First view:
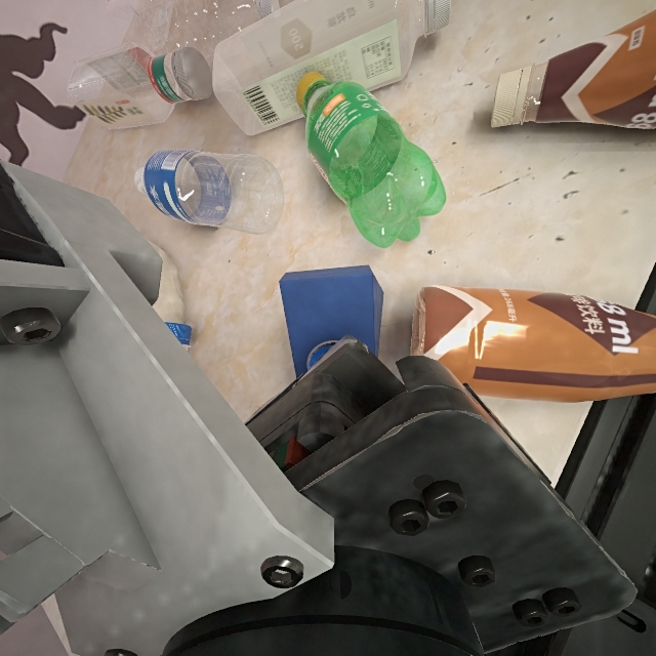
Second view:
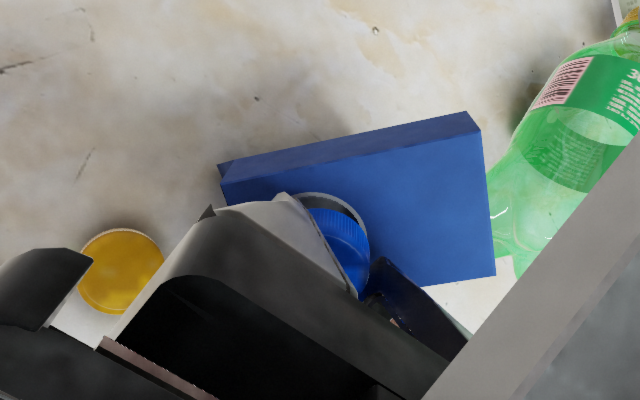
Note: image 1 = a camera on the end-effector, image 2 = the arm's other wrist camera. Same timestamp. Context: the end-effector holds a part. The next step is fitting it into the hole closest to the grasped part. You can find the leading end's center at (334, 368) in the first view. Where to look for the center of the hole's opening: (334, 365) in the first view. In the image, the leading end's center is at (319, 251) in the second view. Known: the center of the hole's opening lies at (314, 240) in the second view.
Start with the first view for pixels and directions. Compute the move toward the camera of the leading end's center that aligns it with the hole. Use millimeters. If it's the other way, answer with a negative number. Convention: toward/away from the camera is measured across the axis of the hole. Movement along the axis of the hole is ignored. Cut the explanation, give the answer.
-2
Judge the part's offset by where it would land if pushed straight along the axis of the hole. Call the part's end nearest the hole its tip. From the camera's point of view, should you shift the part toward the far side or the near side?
The far side
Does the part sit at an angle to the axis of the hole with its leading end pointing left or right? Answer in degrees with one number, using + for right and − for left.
-2
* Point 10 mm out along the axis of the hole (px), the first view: (334, 374)
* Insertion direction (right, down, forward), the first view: [0.04, -0.42, 0.91]
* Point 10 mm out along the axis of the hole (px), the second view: (311, 257)
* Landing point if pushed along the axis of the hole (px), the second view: (321, 239)
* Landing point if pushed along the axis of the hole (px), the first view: (334, 361)
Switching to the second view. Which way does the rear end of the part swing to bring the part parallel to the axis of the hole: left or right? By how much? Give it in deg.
Left, 1 degree
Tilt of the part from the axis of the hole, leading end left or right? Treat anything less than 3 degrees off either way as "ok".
ok
